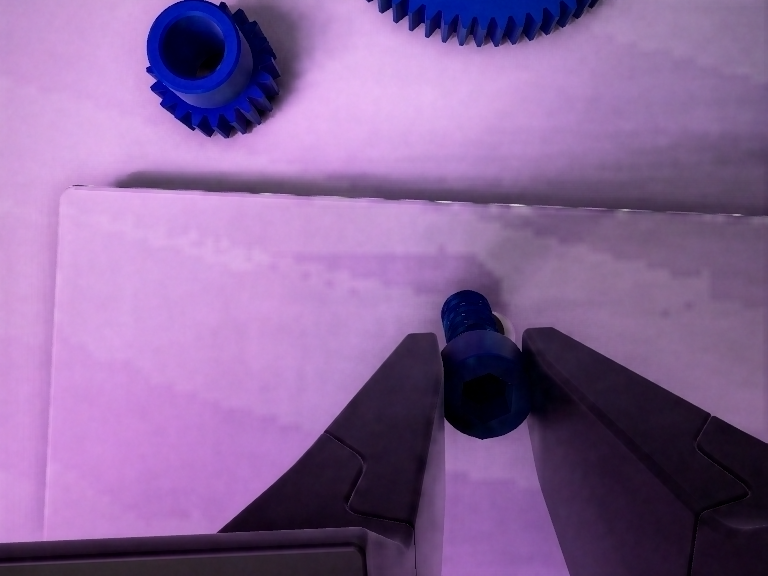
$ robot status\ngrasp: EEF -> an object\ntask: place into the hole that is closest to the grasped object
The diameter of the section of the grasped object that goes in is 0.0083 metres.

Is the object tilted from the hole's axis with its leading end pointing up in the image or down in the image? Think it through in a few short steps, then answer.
Leading end at (465, 311)
20 mm back along its center line: (478, 367)
If it were straight, that would be at (475, 315)
The difference has a component of 53.0 px down in the image
At about 7.11 px/mm, that's 53.0 / 7.11 = 7.5 mm
Its rear end leans asin(7.5 / 20) = 22° that way, so its leading end points up in the image
Answer: up

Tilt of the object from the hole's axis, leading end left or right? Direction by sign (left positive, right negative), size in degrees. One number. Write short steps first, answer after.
Leading end at (465, 311)
20 mm back along its center line: (478, 367)
If it were straight, that would be at (475, 315)
The difference has a component of 4.0 px right
At about 7.14 px/mm, that's 4.0 / 7.14 = 0.6 mm
Its rear end leans asin(0.6 / 20) = 2° that way, so its leading end points left
Answer: +2

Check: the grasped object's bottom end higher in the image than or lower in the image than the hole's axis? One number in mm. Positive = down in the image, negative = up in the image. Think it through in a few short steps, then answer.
Leading end at (465, 311), hole at (487, 338)
Gap along the axis ≈ 3.3 mm
Pushed straight in, it lands at (464, 311)
Its miss has a component of 27.2 px up in the image
Scale that way ≈ 5.92 px/mm
Offset = 27.2 / 5.92 = 4.6 mm
Answer: -4.6

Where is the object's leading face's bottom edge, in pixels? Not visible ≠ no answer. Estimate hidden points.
(464, 334)

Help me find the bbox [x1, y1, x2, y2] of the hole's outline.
[460, 311, 514, 365]

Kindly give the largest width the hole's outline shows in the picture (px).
54 px

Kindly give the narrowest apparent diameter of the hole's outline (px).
52 px

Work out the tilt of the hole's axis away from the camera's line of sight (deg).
6 deg
